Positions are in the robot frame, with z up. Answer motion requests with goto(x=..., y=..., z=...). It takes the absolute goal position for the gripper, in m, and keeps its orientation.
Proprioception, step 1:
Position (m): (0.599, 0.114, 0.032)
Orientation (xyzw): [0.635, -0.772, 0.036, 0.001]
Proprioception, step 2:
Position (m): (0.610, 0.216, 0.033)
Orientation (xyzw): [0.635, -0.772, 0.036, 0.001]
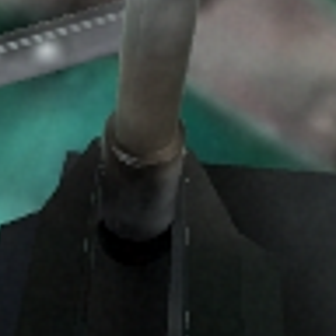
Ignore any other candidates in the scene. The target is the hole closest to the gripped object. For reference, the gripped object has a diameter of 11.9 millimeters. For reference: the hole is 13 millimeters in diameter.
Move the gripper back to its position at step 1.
goto(x=0.599, y=0.114, z=0.032)
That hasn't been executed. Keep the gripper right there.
goto(x=0.610, y=0.216, z=0.033)
